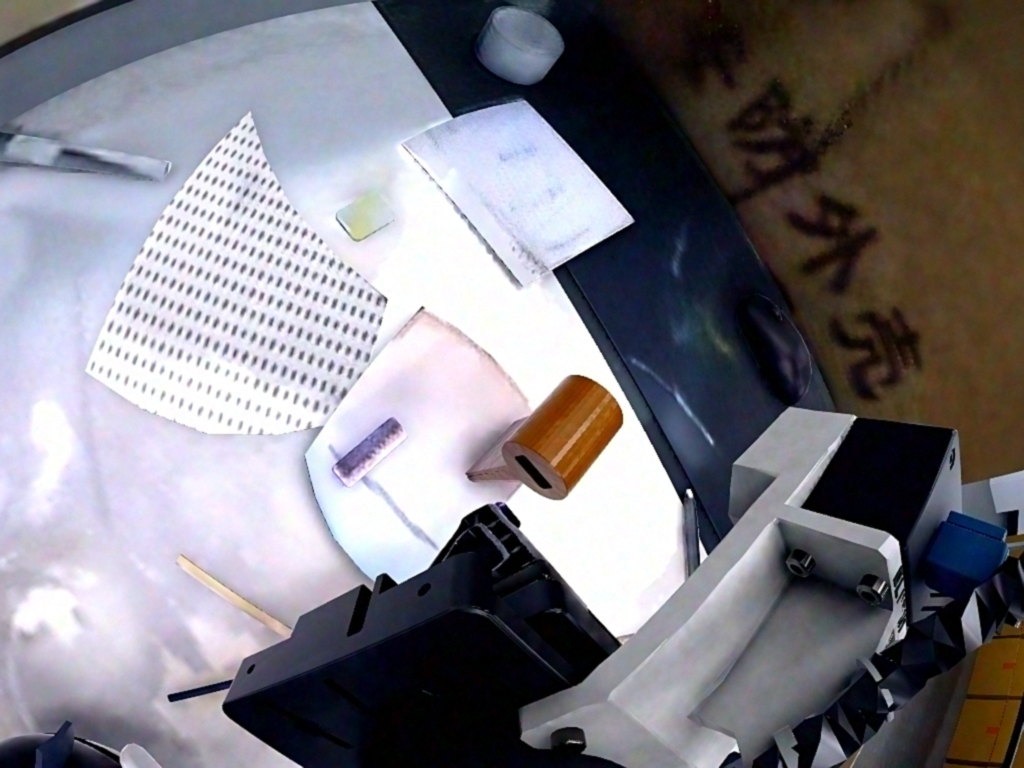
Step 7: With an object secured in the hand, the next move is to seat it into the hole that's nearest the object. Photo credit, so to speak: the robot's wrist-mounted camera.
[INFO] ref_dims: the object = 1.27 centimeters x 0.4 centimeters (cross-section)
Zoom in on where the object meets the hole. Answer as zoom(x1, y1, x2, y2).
zoom(470, 410, 590, 530)
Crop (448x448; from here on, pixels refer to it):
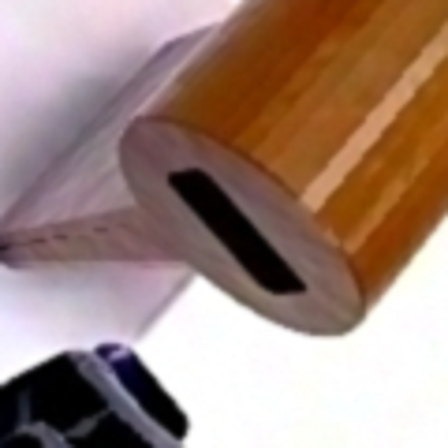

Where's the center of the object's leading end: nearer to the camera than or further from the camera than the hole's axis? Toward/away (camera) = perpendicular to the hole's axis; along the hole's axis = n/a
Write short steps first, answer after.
Leading end at [152, 379], hole at [236, 233]
Gap along the axis ≈ 18.7 mm
Pushed straight in, it lands at [267, 245]
Its miss has a component of 11.1 px nearer to the camera
Scale that way ≈ 3.83 px/mm
Offset = 11.1 / 3.83 = 2.9 mm
Answer: Nearer

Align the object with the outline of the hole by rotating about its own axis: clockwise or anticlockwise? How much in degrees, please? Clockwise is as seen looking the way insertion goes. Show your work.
Across its leading end, its midline runs from [115, 335] to [188, 422]
Matched to the hole, that would run from [110, 334] to [192, 423]
So it's rolled about 8° clockwise
Answer: Anticlockwise, 8°

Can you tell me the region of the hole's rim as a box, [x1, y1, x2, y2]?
[160, 167, 312, 294]

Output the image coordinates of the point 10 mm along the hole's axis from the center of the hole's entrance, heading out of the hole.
[175, 302]
